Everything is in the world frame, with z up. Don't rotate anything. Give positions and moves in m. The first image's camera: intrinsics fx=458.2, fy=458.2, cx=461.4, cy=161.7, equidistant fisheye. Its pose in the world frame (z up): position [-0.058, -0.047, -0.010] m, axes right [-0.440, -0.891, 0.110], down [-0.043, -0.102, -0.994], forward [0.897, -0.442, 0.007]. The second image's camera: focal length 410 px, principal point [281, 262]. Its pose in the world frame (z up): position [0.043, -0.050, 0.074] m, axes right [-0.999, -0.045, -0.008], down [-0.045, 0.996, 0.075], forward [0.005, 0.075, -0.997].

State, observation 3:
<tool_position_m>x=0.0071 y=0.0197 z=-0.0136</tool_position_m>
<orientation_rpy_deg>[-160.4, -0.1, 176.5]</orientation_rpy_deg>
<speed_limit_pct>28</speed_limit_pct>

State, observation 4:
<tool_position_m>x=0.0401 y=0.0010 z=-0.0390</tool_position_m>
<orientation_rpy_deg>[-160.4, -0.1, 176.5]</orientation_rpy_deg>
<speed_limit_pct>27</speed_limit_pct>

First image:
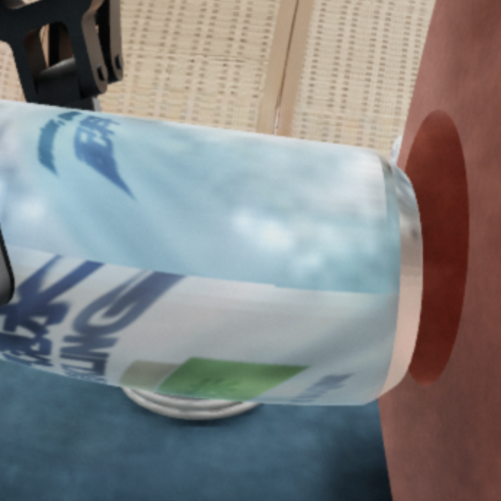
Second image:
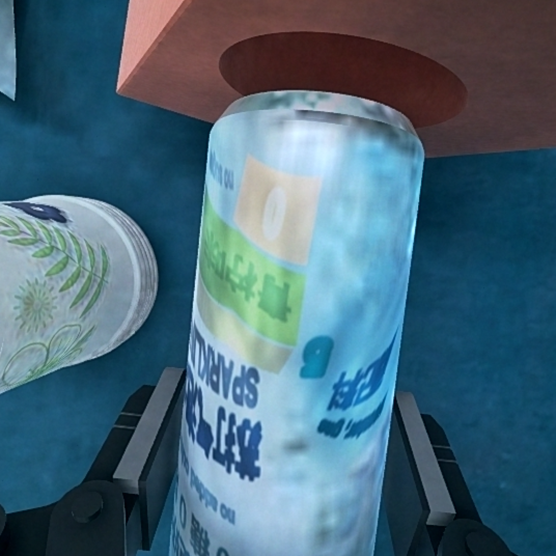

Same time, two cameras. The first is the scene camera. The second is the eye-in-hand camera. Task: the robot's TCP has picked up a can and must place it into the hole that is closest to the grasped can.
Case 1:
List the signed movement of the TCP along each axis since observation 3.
x=0.0330 y=-0.0187 z=-0.0254

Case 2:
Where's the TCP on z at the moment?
-0.0390

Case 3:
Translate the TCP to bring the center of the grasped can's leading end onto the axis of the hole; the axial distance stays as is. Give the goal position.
x=0.0368 y=0.0014 z=-0.0310
